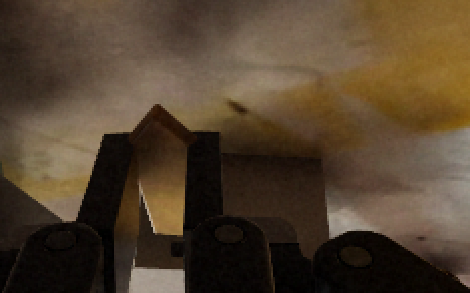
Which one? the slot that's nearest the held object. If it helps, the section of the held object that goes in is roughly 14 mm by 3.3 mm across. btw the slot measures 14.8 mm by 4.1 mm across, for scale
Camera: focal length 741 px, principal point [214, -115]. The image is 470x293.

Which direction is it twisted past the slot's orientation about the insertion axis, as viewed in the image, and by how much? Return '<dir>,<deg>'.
clockwise,4.6

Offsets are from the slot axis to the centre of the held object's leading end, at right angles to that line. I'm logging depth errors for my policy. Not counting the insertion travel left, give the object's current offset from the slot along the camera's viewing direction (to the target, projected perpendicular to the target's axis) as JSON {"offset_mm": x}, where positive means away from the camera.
{"offset_mm": -1}

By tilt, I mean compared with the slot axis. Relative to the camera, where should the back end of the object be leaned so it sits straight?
Away from the camera

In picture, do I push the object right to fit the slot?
Yes

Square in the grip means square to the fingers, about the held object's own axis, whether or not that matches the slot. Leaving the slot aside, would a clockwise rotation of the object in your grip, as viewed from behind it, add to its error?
Yes

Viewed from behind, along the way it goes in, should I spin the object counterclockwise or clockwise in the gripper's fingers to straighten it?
counterclockwise

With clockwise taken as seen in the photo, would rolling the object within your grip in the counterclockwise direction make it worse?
No

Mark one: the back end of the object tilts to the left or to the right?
left

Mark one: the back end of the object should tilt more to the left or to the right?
right

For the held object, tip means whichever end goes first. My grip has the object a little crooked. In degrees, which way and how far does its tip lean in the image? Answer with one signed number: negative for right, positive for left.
-6.0°
